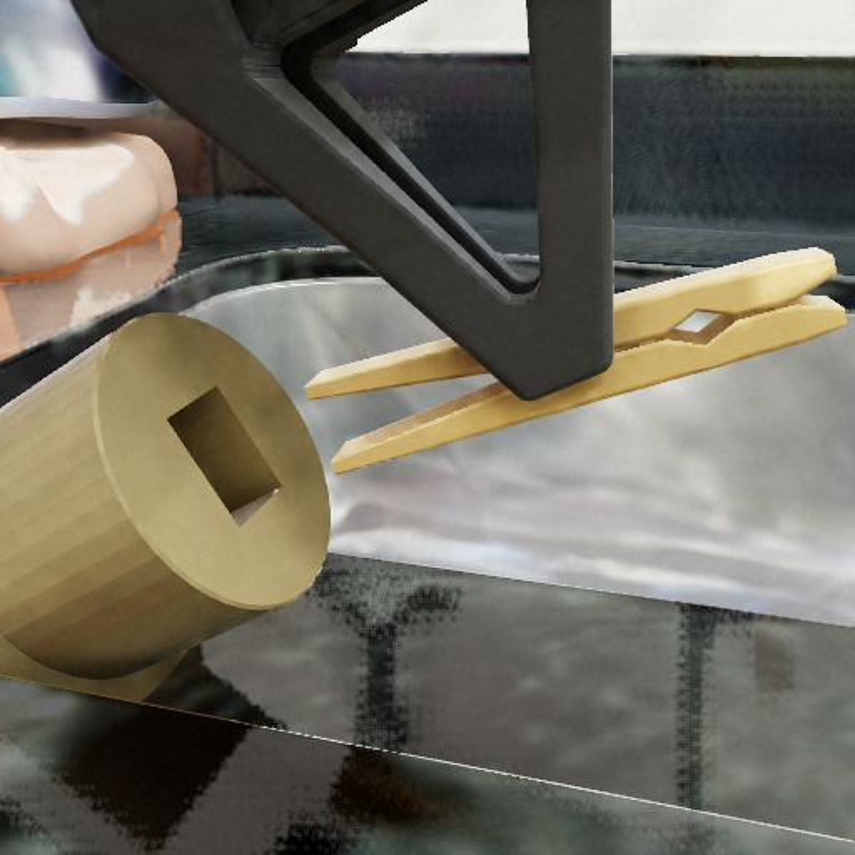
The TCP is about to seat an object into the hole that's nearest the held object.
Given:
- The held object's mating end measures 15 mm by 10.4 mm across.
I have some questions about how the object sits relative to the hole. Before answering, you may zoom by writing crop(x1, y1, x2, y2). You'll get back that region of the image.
crop(70, 280, 550, 760)
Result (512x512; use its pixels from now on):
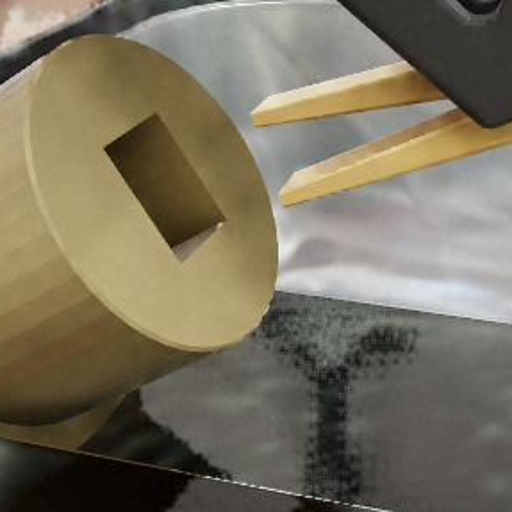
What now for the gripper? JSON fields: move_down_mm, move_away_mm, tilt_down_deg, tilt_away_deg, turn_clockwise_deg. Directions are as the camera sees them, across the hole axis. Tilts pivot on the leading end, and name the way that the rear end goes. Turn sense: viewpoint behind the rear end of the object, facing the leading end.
{"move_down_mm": -3.3, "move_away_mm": -2.4, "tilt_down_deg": -13, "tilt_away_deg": -11, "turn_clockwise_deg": -1}
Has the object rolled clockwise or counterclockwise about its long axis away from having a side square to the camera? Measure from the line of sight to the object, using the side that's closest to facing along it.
Counterclockwise
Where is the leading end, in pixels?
(275, 151)
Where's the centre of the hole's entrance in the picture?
(168, 185)
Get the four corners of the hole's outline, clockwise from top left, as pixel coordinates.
(102, 147), (156, 112), (226, 219), (180, 264)
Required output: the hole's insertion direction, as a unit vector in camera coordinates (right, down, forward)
[-0.80, 0.41, 0.43]
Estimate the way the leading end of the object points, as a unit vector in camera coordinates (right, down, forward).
[-0.94, 0.24, 0.23]
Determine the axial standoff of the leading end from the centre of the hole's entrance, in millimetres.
18.6
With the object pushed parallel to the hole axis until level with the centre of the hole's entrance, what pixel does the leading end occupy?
(186, 199)
